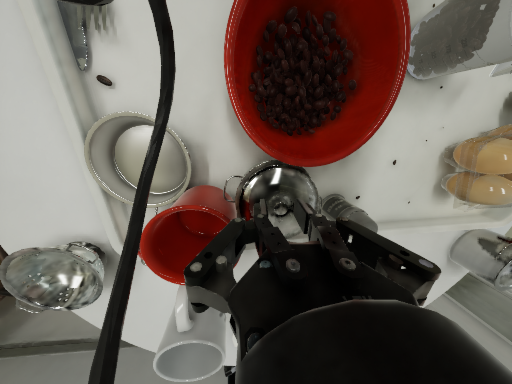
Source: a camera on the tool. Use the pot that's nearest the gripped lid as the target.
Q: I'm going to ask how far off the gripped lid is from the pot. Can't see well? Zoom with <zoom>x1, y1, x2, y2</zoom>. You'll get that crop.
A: <zoom>220, 120, 360, 260</zoom>
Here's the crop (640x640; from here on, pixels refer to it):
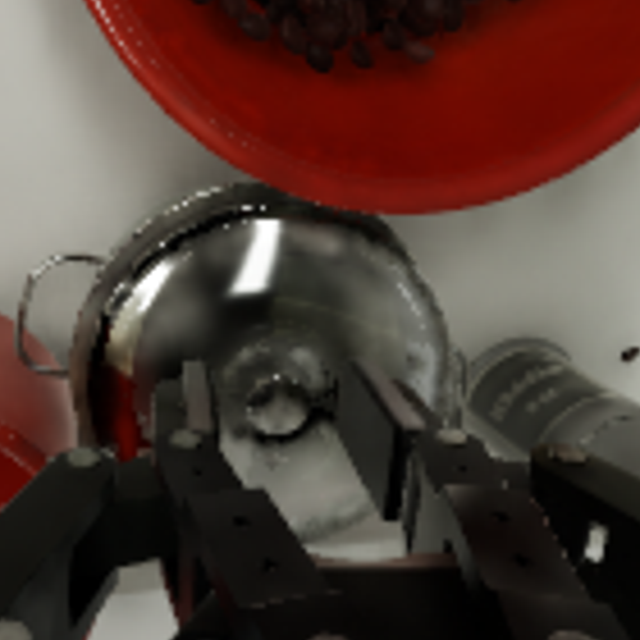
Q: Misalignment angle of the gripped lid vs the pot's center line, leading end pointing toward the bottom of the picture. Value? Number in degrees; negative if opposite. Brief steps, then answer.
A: Leading end at (270, 388)
10 mm back along its center line: (278, 402)
If it were straight, that would be at (281, 405)
The difference has a component of 2.4 px toward the top of the picture
At about 3.75 px/mm, that's 2.4 / 3.75 = 0.6 mm
Its back end leans asin(0.6 / 10) = 3° that way, so its leading end points toward the bottom of the picture
Answer: 3
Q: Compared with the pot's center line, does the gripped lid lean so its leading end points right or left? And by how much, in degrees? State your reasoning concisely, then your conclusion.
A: Leading end at (270, 388)
10 mm back along its center line: (278, 402)
If it were straight, that would be at (281, 405)
The difference has a component of 3.9 px left
At about 4.02 px/mm, that's 3.9 / 4.02 = 1.0 mm
Its back end leans asin(1.0 / 10) = 6° that way, so its leading end points right
Answer: right, 6 deg
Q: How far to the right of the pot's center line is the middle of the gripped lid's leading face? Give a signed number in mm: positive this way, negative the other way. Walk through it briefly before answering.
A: Leading end at (270, 388), pot at (257, 370)
Gap along the axis ≈ 7.2 mm
Pushed straight on, it lands at (262, 377)
Its miss has a component of 5.4 px right
Scale that way ≈ 3.68 px/mm
Offset = 5.4 / 3.68 = 1.5 mm
Answer: 1.5
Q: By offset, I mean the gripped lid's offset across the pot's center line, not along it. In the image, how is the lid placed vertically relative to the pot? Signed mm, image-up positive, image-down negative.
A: -2.1 mm
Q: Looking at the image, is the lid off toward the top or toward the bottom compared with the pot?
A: It's off toward the bottom of the image.
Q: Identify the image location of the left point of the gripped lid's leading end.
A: (87, 392)
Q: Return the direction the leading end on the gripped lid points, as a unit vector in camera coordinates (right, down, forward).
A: [-0.04, -0.27, 0.96]
